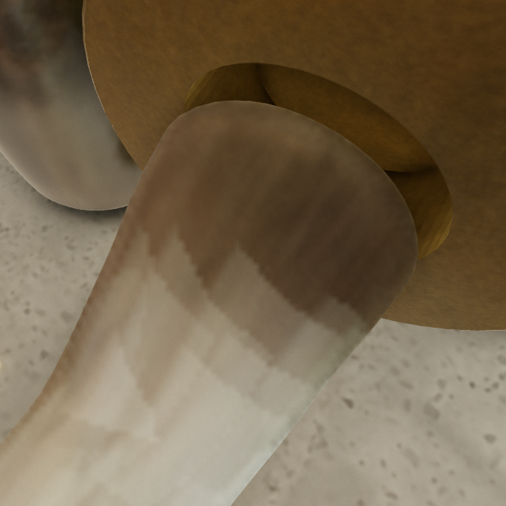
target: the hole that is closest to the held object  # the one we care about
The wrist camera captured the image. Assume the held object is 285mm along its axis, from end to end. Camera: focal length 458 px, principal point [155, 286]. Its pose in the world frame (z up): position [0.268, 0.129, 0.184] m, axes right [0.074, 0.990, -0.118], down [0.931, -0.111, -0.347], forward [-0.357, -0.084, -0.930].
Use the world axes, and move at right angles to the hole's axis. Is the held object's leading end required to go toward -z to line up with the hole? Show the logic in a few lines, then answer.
Move to the right ≈ 0.7 mm, along [0.61, 0.78, -0.16]
Move away from the viewer ≈ 1.8 mm, along [-0.10, -0.12, -0.99]
z: 0.7 × -0.16 + 1.8 × -0.99 = -1.9 mm
Answer: Yes
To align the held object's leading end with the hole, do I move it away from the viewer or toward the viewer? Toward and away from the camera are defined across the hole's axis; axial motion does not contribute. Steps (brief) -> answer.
Leading end at [292, 188], hole at [302, 179]
Gap along the axis ≈ 3.8 mm
Pushed straight in, it lands at [302, 172]
Its miss has a component of 6.2 px toward the viewer
Scale that way ≈ 3.34 px/mm
Offset = 6.2 / 3.34 = 1.9 mm
Answer: Away
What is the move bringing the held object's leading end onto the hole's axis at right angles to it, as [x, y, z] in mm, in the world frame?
[0.2, 0.3, -1.9]
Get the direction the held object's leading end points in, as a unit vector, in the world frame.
[-0.79, 0.61, 0.01]
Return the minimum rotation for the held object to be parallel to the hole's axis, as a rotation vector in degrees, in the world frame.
[0, 0, 0]
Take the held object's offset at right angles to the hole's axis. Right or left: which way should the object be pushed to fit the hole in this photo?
It should be pushed to the right.
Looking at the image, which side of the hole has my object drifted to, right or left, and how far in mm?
Left, 0.7 mm
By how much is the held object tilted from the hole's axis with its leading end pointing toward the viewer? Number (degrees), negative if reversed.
0
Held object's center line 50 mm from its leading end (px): [131, 440]
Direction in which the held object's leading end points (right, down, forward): [0.55, -0.81, 0.22]
